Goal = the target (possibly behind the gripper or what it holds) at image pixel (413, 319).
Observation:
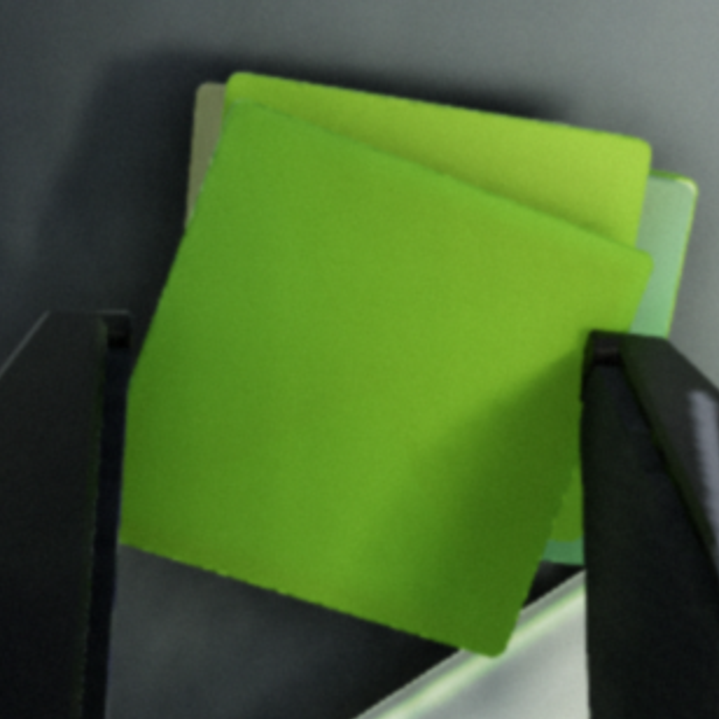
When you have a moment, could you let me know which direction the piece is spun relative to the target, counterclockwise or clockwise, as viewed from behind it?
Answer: Clockwise

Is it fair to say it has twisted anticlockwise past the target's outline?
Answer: No

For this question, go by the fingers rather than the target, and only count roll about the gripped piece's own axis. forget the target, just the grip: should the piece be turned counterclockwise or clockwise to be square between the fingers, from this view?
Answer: counterclockwise

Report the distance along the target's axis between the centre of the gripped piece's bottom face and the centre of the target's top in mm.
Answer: Can't tell exactly from nearly end-on: probably 0 to 7 mm. A look from the side would settle it.

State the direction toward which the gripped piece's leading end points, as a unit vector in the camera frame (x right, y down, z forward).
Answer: [-0.22, -0.16, 0.96]

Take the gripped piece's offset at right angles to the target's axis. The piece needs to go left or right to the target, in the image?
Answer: Right

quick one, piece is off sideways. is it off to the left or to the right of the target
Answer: to the left

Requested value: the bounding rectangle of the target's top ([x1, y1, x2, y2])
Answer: [169, 70, 655, 546]

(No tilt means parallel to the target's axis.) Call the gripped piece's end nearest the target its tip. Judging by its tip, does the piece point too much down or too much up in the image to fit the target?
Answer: down

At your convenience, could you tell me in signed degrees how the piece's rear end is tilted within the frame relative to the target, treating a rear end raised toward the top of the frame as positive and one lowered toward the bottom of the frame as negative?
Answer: +3°

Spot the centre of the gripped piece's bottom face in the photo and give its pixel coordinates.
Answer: (368, 381)

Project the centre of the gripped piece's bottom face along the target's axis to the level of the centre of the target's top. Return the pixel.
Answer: (363, 367)

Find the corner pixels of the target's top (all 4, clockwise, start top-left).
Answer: (226, 70), (655, 139), (583, 546), (169, 500)

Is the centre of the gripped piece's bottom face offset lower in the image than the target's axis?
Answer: Yes

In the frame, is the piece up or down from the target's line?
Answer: It's down from the line in the frame.
